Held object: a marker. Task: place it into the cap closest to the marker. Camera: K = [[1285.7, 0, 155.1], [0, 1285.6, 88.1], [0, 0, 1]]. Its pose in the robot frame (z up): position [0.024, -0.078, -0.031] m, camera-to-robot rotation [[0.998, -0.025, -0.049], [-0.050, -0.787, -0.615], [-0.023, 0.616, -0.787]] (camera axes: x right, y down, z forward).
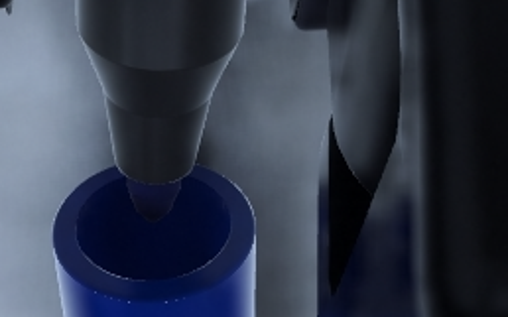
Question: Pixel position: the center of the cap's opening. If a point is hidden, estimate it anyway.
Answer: [153, 223]

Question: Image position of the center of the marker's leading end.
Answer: [152, 217]

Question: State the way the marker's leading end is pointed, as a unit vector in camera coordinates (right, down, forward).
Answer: [-0.03, 0.79, 0.61]

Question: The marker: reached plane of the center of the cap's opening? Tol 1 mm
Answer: Yes

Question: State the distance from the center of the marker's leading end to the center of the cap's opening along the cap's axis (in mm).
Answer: 0.1

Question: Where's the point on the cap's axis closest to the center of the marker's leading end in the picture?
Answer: [153, 222]

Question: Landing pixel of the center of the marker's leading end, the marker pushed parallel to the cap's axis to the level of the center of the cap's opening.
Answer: [152, 218]

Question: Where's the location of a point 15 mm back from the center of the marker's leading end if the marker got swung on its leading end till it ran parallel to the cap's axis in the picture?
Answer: [142, 82]

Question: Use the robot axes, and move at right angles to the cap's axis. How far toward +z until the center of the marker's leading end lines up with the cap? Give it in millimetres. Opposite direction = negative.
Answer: 0.6

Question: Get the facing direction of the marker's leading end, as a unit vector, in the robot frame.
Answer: [-0.08, -1.00, 0.00]

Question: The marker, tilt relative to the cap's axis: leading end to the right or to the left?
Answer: Left

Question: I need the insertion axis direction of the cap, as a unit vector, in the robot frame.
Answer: [0.00, -1.00, 0.00]

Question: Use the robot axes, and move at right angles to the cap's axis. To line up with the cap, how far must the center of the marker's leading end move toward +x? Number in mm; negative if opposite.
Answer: 0.1
